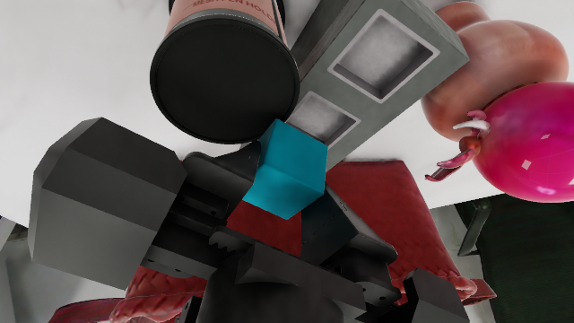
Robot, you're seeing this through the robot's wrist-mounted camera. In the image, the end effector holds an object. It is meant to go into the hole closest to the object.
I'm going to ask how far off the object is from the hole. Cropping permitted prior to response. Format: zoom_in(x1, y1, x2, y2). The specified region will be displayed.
zoom_in(180, 30, 390, 240)
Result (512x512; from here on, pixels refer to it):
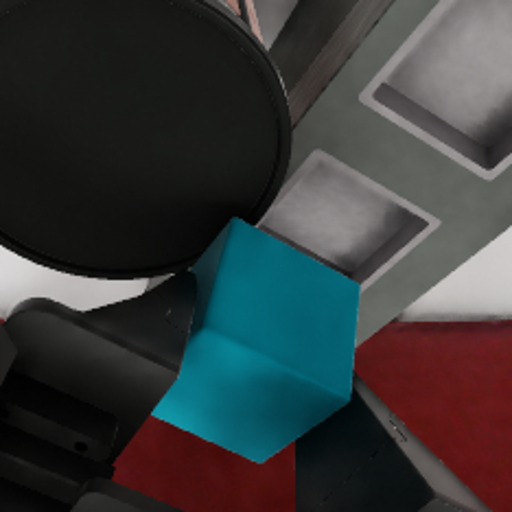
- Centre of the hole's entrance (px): (334,232)
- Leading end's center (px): (259,291)
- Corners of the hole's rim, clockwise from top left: (321,153), (430,224), (345,298), (246,240)
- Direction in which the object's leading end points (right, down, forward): [0.18, -0.73, 0.66]
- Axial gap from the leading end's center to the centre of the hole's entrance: 38 mm
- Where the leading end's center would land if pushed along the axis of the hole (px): (281,208)
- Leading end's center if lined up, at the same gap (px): (320,316)

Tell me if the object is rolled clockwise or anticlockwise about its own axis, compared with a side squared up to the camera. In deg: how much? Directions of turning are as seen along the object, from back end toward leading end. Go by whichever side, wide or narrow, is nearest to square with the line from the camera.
Clockwise, 21°

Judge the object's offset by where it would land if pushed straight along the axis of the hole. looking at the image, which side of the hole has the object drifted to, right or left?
left

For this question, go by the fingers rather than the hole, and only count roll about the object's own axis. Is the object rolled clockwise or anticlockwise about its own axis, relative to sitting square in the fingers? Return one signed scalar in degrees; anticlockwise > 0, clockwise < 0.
0

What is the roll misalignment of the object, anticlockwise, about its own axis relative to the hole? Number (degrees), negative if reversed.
0

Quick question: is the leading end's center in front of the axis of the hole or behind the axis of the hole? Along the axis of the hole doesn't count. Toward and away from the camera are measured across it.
In front
